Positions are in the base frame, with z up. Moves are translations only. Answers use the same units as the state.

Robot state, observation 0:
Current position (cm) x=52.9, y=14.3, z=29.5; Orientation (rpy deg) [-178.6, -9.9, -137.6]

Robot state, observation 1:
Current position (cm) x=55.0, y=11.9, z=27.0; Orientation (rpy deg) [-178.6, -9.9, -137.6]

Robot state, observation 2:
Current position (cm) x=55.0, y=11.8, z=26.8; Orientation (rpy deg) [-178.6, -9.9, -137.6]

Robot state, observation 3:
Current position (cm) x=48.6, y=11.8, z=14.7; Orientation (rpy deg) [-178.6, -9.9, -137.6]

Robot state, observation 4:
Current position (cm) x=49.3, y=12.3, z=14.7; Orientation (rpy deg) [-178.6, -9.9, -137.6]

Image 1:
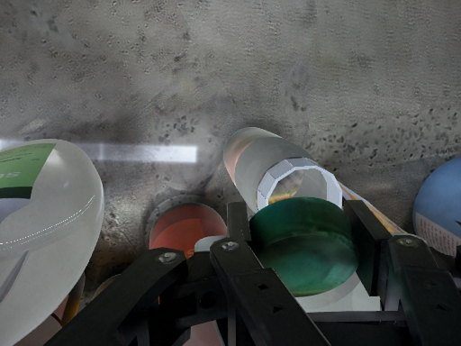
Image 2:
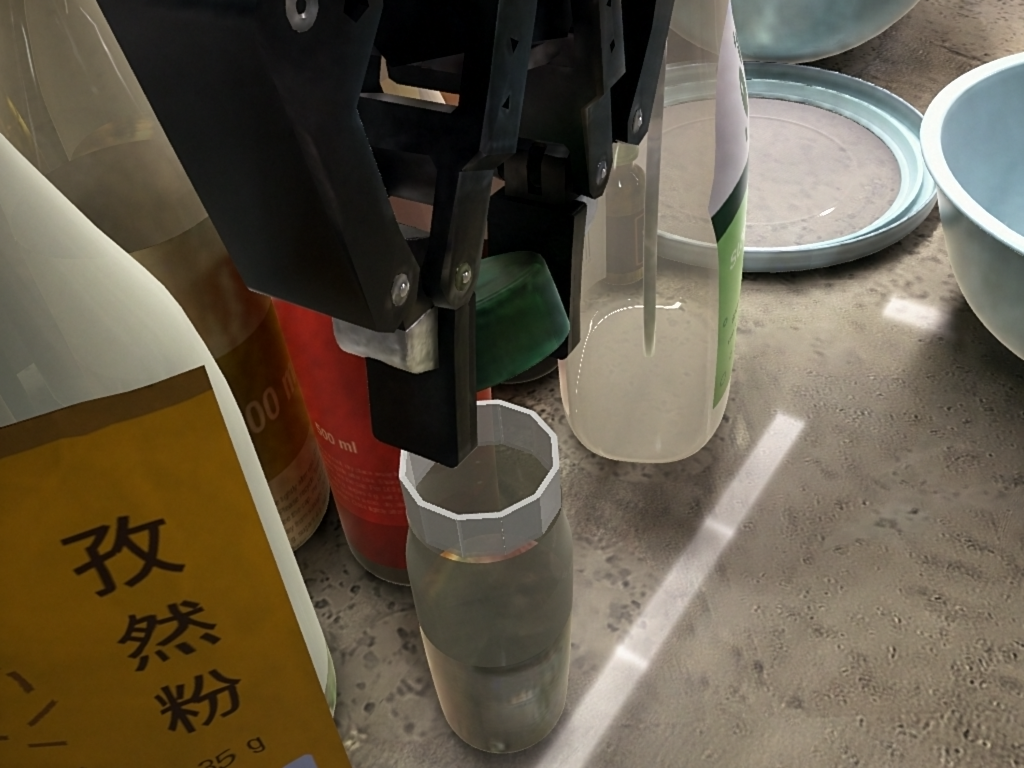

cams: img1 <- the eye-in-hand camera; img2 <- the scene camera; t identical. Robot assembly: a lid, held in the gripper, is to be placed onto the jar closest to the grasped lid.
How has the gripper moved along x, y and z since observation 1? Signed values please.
x=-5.7, y=0.4, z=-12.3

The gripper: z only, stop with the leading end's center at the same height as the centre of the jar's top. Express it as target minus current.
x=0.0, y=0.0, z=-1.9
